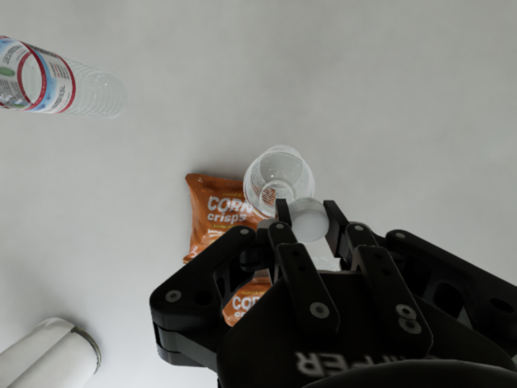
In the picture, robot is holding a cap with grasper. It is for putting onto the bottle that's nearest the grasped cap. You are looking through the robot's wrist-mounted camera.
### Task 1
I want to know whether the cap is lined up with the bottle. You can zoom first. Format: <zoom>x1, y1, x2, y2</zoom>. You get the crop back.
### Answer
<zoom>250, 120, 400, 270</zoom>
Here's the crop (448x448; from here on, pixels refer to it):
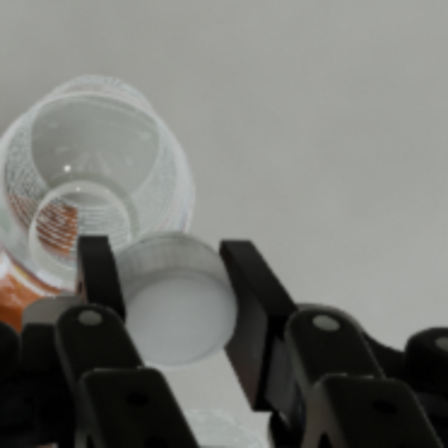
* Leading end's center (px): [163, 283]
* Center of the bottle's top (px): [81, 228]
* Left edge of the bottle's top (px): [24, 231]
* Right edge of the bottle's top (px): [140, 225]
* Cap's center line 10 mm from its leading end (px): [170, 310]
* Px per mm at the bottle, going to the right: 3.9
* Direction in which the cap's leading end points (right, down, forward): [0.02, -0.50, 0.87]
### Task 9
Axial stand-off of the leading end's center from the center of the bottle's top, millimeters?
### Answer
Unclear when looking along the axis: about 10 to 30 mm. A look from the side would help.
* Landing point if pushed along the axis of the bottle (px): [157, 257]
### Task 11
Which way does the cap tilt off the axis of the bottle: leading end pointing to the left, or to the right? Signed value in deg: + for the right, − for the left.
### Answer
-3
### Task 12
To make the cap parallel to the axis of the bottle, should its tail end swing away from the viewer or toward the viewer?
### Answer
Toward
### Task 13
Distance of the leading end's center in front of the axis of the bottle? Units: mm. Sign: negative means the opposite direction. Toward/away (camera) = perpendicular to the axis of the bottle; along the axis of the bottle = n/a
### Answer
-9
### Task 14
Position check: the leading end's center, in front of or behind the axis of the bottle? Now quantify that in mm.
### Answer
Behind, 9 mm
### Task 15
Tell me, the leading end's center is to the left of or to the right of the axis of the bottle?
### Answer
Right
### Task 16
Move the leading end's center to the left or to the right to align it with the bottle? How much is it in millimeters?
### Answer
Left, 19 mm
